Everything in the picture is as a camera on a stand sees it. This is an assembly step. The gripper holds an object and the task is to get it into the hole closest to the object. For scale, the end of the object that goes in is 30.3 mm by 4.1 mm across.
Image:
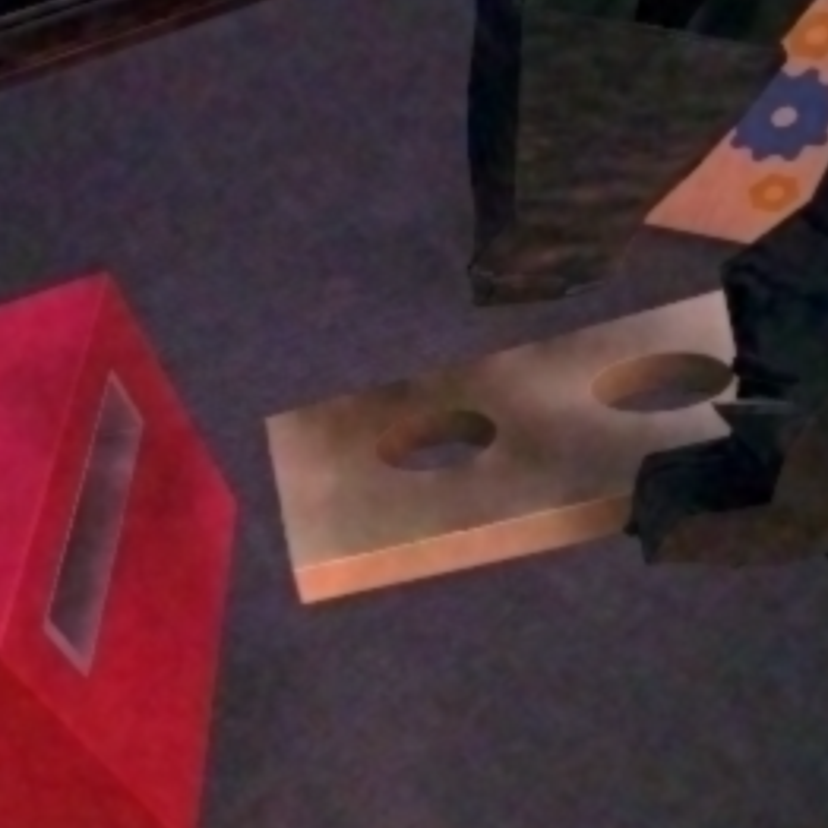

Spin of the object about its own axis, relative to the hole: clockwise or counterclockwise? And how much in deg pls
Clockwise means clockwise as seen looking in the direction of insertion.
14° clockwise
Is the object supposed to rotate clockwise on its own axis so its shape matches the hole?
No
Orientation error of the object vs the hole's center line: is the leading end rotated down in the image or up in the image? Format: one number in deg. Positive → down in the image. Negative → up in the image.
+4
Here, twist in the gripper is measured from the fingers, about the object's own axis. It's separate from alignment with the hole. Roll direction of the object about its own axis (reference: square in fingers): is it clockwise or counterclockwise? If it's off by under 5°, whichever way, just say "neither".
Clockwise
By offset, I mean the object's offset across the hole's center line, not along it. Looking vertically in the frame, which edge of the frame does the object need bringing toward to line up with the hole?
The top edge
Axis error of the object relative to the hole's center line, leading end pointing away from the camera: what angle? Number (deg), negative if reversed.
-14
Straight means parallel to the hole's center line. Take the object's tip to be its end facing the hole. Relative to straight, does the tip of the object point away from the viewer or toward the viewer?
toward
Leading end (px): (280, 500)
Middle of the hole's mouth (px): (100, 510)
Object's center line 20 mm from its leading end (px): (484, 448)
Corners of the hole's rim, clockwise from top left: (110, 377), (140, 428), (88, 664), (47, 617)
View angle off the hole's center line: 63°
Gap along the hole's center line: 20.5 mm
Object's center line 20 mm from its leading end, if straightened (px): (490, 464)
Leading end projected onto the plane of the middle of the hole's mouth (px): (105, 530)
